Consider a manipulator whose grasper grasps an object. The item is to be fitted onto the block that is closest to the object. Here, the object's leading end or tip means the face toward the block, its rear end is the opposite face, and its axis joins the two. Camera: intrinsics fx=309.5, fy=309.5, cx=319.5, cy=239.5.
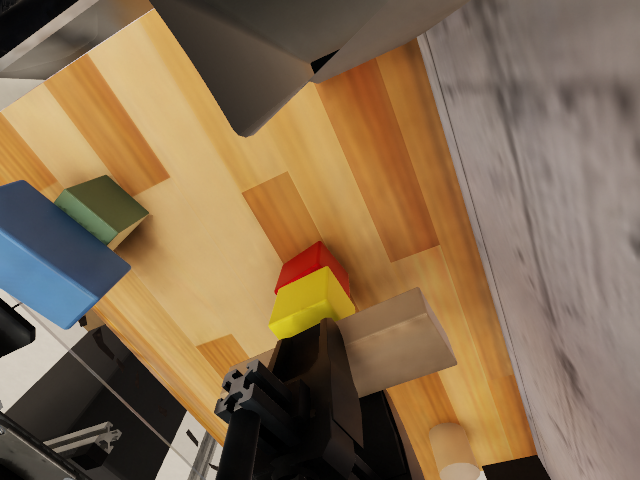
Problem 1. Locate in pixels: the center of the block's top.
[313, 337]

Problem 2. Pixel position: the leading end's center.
[332, 351]

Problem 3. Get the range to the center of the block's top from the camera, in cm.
14.3 cm

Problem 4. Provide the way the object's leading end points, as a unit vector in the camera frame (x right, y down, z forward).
[0.03, -0.50, 0.86]

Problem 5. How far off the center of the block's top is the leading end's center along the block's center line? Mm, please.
5.6 mm

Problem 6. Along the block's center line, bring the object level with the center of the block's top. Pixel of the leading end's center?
[332, 341]

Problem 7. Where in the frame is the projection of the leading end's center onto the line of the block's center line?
[312, 347]

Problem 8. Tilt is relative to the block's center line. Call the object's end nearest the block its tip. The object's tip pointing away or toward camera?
toward

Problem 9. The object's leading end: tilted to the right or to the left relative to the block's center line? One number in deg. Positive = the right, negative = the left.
-1
